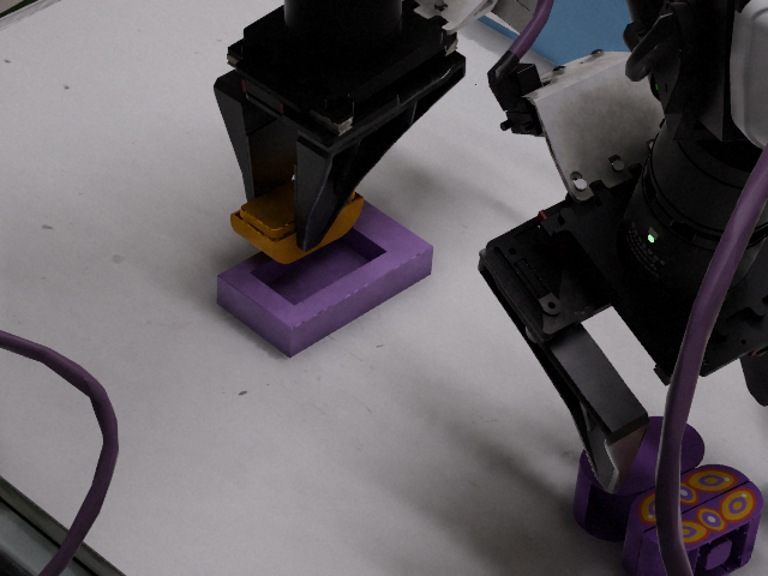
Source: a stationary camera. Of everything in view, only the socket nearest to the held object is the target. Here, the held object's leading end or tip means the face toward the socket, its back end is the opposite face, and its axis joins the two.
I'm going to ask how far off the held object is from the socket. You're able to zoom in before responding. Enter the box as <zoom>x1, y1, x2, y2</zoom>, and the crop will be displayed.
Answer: <zoom>100, 120, 380, 400</zoom>
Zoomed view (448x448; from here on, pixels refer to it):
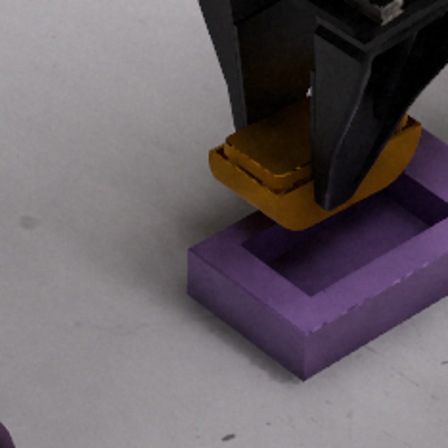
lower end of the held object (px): (312, 184)
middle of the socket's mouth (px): (349, 227)
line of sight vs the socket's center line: 50 deg
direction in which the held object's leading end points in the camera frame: [-0.09, 0.79, 0.61]
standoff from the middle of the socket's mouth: 1.3 mm
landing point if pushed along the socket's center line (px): (312, 187)
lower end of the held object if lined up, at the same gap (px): (350, 224)

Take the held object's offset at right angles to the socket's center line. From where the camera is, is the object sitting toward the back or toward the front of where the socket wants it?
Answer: back

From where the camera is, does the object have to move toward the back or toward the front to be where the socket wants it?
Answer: front

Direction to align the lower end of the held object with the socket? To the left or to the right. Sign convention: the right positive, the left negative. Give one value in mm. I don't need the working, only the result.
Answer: 12.6

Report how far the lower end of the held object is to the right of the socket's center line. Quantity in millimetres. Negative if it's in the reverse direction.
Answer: -12.6

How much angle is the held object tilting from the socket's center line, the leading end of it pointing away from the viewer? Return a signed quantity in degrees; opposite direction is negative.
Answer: -2

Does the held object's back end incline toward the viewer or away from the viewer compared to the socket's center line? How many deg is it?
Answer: away, 2 deg

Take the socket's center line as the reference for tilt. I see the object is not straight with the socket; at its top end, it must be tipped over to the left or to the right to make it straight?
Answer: It must be tipped to the left.
